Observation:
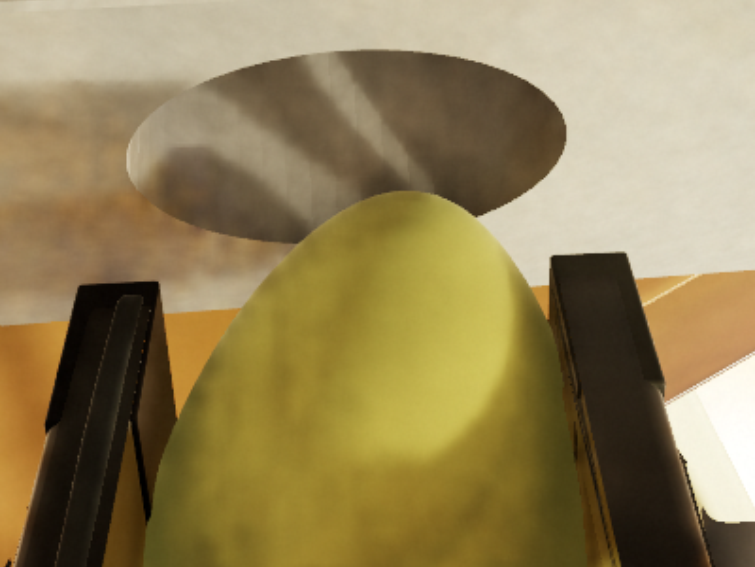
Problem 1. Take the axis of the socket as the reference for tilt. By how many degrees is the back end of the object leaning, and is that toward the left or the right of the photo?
11.1°, toward the left.

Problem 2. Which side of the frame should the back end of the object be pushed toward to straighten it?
Right

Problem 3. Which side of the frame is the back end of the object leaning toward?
Left

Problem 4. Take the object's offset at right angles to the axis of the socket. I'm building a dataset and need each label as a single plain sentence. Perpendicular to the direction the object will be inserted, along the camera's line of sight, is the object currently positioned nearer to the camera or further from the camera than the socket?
It is positioned further from the camera.

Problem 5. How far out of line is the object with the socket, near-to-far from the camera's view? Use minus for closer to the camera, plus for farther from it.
+9 mm

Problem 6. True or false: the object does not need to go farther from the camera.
True

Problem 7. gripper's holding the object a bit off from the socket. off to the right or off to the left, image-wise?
to the right

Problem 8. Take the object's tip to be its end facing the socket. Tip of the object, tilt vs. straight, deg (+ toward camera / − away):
-3.5°

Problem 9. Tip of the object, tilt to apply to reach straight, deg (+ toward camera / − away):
3.5°
